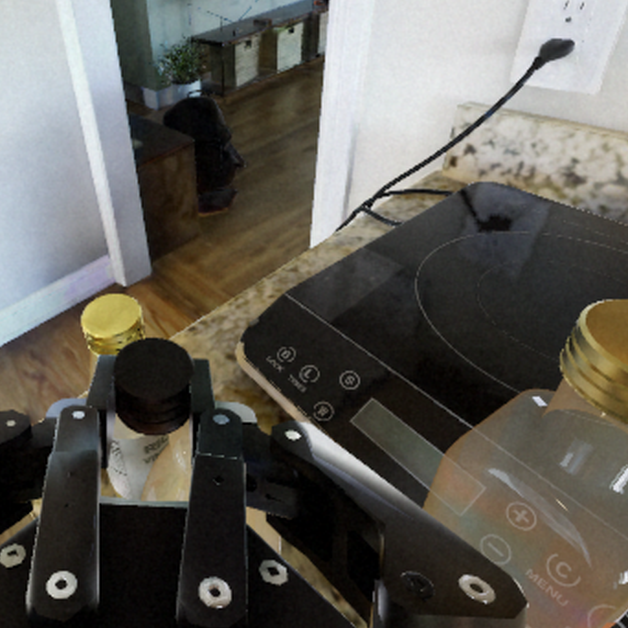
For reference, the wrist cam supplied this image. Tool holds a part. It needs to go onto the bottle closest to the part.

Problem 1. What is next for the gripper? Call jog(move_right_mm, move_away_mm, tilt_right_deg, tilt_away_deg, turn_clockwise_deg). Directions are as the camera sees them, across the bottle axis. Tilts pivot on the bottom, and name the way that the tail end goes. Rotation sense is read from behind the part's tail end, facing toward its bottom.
jog(15.7, 0.5, -6, -1, 0)
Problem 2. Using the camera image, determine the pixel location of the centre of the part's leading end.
[153, 400]
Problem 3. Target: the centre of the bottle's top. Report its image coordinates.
[199, 431]
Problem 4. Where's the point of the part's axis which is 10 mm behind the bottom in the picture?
[153, 382]
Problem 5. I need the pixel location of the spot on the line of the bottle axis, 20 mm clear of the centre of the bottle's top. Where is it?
[196, 400]
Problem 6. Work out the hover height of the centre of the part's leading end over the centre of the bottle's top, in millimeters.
24.5
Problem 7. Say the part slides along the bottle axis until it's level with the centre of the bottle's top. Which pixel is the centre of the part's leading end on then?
[160, 437]
